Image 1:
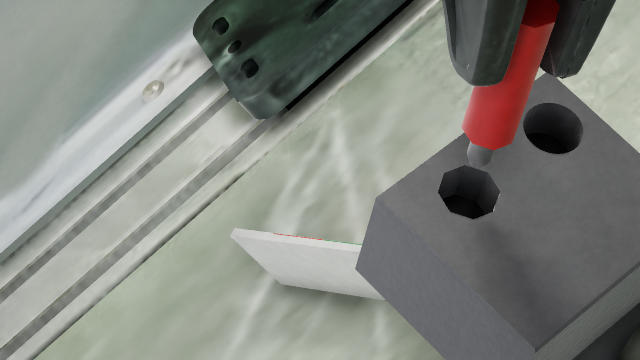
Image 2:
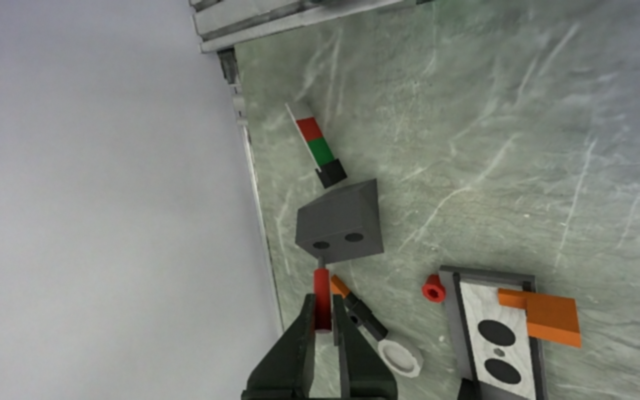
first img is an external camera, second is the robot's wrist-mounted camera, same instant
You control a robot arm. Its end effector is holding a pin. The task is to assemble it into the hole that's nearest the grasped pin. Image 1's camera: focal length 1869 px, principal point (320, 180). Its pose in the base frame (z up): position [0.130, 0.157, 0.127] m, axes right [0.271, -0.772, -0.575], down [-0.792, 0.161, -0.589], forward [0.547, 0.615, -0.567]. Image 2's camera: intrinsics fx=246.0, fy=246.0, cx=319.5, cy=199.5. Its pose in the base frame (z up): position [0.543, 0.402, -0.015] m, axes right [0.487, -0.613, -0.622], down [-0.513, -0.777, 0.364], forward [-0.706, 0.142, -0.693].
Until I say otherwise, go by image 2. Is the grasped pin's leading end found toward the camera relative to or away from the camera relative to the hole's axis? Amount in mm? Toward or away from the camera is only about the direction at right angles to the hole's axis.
toward, 1.5 mm
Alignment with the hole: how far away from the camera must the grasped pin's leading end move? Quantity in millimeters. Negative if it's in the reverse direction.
1.5
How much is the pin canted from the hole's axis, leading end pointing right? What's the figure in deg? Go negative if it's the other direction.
-1
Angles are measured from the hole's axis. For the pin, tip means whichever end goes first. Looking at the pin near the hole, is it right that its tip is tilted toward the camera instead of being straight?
No
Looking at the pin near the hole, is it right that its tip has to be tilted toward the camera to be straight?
Yes
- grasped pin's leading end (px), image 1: (477, 162)
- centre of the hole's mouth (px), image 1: (469, 192)
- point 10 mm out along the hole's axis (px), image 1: (477, 169)
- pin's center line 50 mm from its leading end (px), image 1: (524, 20)
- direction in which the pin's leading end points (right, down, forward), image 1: [-0.13, 0.59, 0.80]
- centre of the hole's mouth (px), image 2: (321, 245)
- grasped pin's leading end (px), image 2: (321, 256)
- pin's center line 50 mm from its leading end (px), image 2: (322, 323)
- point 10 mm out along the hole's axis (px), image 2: (321, 256)
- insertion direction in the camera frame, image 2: [0.01, -0.80, 0.59]
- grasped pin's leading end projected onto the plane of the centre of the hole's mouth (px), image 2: (321, 244)
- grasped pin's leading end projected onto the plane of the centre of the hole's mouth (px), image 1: (468, 186)
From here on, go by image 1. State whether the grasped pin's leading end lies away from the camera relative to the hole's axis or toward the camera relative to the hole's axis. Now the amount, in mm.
away, 1.4 mm
